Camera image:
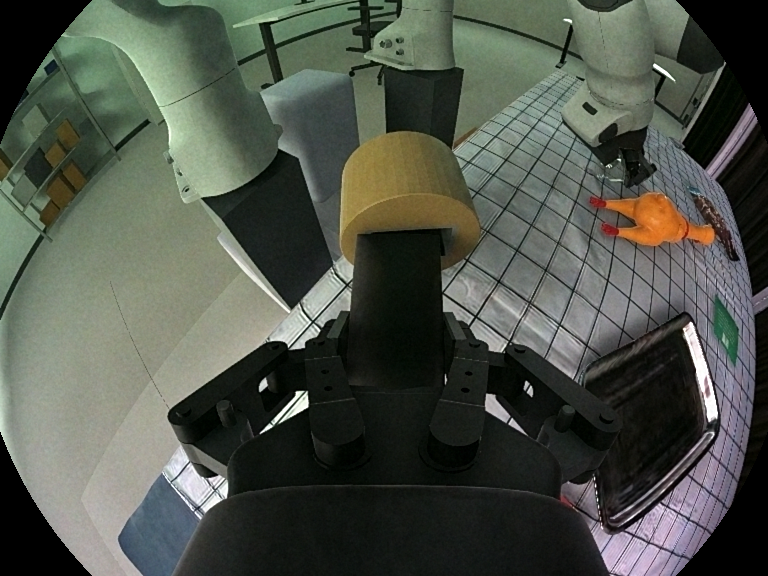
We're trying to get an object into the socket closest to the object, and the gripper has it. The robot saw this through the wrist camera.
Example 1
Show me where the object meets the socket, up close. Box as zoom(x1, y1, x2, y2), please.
zoom(290, 160, 540, 410)
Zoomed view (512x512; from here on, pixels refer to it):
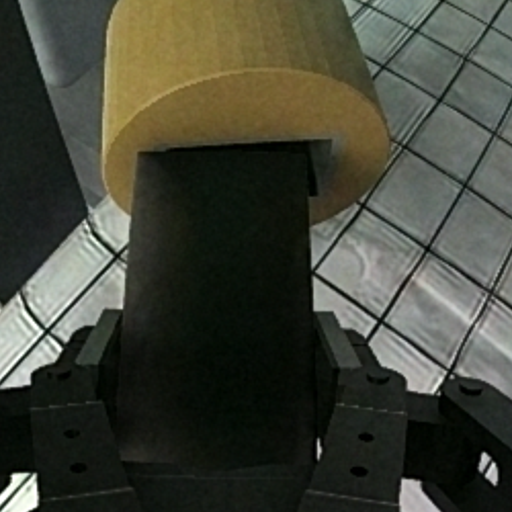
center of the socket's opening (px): [248, 173]
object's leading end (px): [222, 178]
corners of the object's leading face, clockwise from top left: [136, 148], [307, 150], [296, 205], [148, 204]
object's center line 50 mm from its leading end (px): [219, 336]
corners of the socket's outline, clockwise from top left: [165, 148], [334, 138], [319, 195], [172, 205]
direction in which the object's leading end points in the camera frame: [0.04, -0.90, 0.44]
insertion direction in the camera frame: [-0.06, -0.89, 0.45]
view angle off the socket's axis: 55°
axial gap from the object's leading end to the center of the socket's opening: 3 mm
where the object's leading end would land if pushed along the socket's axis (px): [221, 170]
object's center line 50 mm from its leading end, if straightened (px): [238, 335]
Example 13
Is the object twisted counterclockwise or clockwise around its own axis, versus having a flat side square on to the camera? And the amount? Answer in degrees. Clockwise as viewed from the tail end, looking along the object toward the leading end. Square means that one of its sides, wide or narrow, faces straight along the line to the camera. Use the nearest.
counterclockwise, 1°
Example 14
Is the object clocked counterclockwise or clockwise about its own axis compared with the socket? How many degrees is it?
counterclockwise, 1°
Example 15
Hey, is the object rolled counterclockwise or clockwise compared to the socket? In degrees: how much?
counterclockwise, 1°
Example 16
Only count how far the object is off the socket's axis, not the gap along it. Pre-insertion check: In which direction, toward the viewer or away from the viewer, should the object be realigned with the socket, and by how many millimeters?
Away from the viewer, 3 mm
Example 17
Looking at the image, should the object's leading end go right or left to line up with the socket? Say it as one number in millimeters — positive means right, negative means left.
+8
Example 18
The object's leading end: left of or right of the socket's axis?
left
